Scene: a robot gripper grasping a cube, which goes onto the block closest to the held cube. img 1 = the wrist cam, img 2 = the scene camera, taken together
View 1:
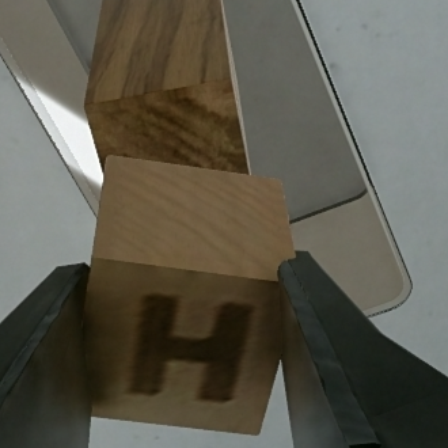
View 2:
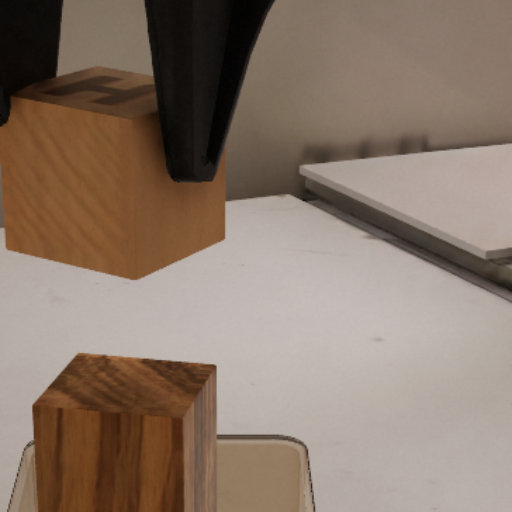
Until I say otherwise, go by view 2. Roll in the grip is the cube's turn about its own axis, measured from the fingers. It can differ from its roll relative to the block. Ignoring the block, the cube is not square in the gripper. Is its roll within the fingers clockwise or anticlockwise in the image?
Clockwise
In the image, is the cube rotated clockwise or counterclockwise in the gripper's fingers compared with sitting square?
clockwise
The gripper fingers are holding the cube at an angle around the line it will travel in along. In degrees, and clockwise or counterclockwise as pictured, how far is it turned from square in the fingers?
13 degrees, clockwise
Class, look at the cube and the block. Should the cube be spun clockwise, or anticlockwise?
anticlockwise
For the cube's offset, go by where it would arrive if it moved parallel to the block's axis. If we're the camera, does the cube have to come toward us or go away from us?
toward us
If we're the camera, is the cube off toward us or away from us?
away from us
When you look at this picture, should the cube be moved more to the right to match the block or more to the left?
right
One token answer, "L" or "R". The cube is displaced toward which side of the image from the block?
L
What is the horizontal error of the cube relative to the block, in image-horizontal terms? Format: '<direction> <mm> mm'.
left 1 mm
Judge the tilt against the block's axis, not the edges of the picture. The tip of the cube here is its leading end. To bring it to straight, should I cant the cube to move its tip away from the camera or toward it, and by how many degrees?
Tip toward the camera, 2°
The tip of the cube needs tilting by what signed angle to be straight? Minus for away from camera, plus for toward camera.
+2°
